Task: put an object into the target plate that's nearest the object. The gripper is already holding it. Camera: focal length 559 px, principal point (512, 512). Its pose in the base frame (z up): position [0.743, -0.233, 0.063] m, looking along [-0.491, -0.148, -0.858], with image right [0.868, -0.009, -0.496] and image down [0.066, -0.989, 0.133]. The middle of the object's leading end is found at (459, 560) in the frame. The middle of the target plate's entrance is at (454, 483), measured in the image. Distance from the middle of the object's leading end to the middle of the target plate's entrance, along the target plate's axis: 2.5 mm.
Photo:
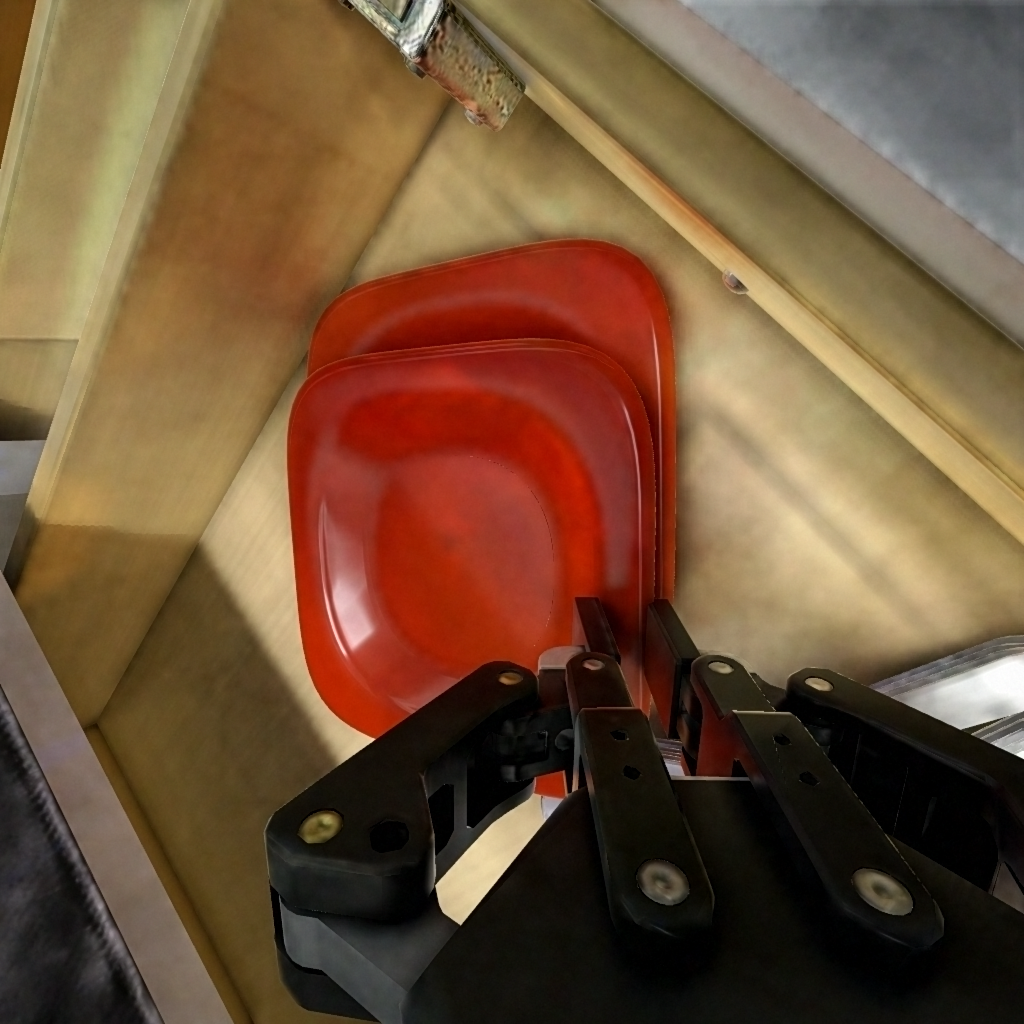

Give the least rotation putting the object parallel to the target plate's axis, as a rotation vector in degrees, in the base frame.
[-1, 0, 0]
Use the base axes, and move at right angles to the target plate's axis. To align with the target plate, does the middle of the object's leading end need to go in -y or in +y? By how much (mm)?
+y, 28.5 mm
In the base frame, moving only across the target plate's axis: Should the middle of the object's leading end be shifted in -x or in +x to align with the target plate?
-x
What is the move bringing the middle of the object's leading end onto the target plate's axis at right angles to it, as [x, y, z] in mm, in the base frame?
[-3.2, 28.5, 0.0]
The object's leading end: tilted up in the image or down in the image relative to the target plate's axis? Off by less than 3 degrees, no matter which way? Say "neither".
neither
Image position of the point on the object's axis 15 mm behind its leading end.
(435, 570)
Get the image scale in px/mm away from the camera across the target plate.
2.2
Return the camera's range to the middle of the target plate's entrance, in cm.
20.8 cm
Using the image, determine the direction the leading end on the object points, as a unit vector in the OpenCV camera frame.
[0.49, -0.14, 0.86]
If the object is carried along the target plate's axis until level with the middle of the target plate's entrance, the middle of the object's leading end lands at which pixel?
(463, 559)
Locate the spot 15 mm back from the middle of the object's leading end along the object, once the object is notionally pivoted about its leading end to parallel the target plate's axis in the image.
(434, 569)
